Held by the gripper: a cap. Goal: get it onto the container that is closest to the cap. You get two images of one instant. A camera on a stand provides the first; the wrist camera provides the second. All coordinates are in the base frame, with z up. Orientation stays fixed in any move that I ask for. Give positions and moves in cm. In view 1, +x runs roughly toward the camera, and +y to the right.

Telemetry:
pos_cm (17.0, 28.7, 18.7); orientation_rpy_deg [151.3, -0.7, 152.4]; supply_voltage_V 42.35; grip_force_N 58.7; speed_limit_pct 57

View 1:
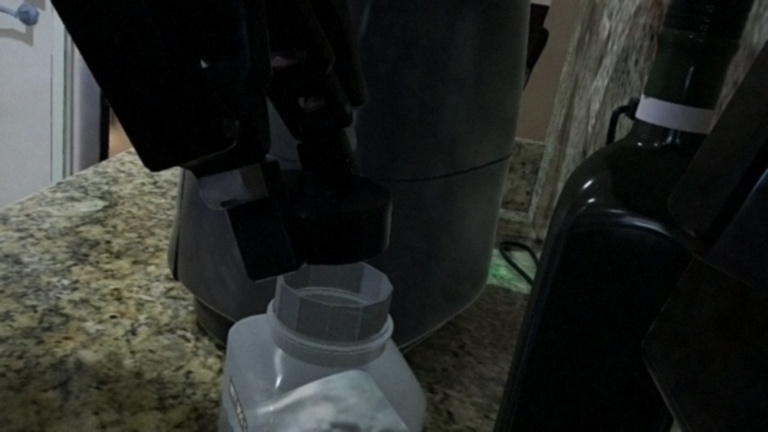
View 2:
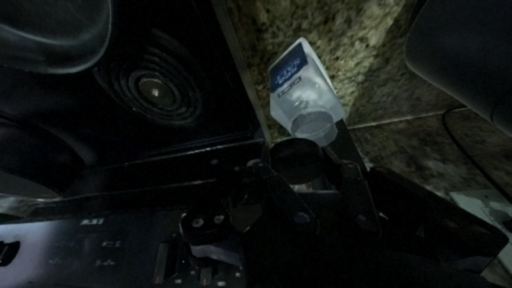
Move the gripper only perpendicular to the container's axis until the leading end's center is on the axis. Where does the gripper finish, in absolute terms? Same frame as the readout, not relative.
(14.7, 30.0, 18.7)
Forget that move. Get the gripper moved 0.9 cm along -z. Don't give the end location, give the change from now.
(0.0, 0.0, -0.9)
